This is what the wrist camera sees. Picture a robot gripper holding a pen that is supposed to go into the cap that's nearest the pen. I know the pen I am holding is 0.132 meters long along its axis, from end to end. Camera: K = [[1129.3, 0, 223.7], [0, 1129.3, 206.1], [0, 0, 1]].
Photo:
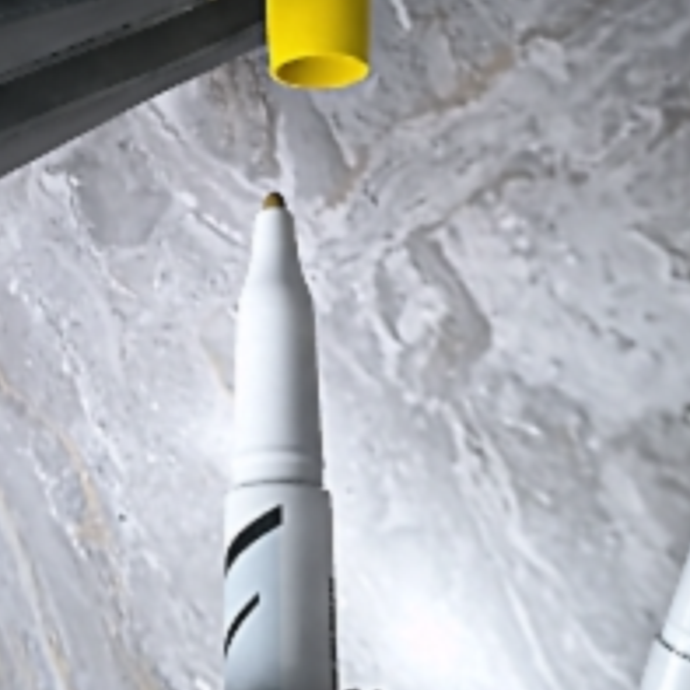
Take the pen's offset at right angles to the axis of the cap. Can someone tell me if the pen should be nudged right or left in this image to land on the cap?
It should be nudged right.
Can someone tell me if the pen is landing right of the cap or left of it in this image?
It's landing left of it.
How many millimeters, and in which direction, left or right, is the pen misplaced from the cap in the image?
5.2 mm, left
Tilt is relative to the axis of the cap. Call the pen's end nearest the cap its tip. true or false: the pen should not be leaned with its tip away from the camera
true
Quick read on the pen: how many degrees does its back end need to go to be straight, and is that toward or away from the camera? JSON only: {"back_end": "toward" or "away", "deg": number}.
{"back_end": "away", "deg": 13}
